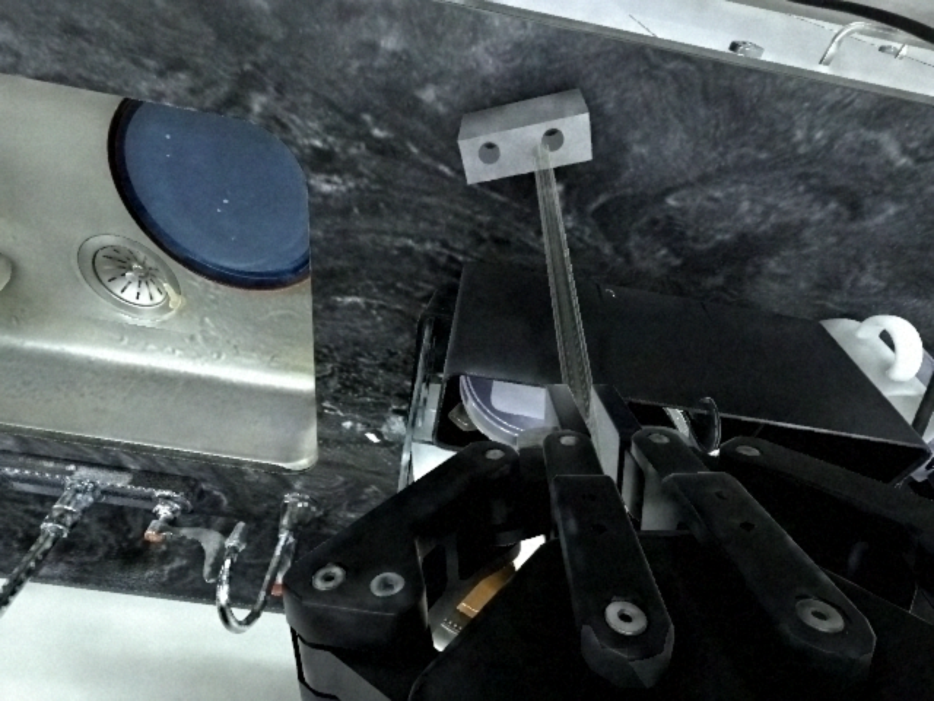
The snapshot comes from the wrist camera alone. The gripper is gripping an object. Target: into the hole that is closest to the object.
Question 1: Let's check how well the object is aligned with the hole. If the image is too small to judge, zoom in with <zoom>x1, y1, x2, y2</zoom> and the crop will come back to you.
<zoom>450, 60, 600, 210</zoom>
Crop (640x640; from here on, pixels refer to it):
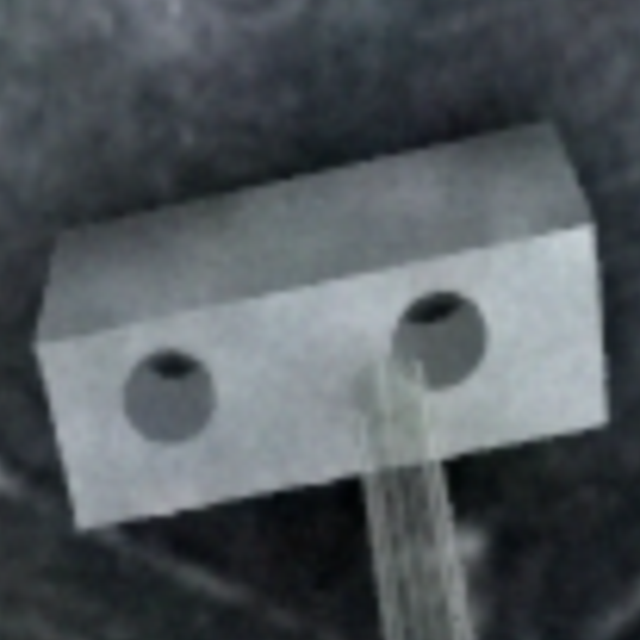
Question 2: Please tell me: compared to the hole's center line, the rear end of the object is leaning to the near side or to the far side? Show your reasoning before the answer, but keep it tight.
If it were straight, the object would be seen about 20° from end-on
It's seen about 27° from end-on
Its rear end leans 27 - 20 = 7° to the far side, so its leading end points to the near side
=> Far side
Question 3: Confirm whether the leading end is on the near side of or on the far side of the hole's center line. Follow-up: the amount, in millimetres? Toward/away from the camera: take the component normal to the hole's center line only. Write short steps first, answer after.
Leading end at (388, 385), hole at (439, 341)
Gap along the axis ≈ 3.5 mm
Pushed straight in, it lands at (386, 376)
Its miss has a component of 20.4 px to the far side
Scale that way ≈ 7.74 px/mm
Offset = 20.4 / 7.74 = 2.6 mm
=> 2.6 mm to the far side
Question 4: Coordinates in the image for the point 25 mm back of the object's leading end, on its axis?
(403, 483)
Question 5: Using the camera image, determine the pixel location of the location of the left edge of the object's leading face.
(351, 395)
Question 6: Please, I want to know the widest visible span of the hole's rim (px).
102
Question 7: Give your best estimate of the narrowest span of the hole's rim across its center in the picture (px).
93
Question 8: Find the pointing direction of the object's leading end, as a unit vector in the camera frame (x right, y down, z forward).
[0.02, -0.74, 0.67]
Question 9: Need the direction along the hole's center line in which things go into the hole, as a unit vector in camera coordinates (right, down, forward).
[0.06, -0.65, 0.76]
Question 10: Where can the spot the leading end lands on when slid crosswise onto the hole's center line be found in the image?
(441, 350)
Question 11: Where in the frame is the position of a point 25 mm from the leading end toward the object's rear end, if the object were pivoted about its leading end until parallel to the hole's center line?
(399, 458)
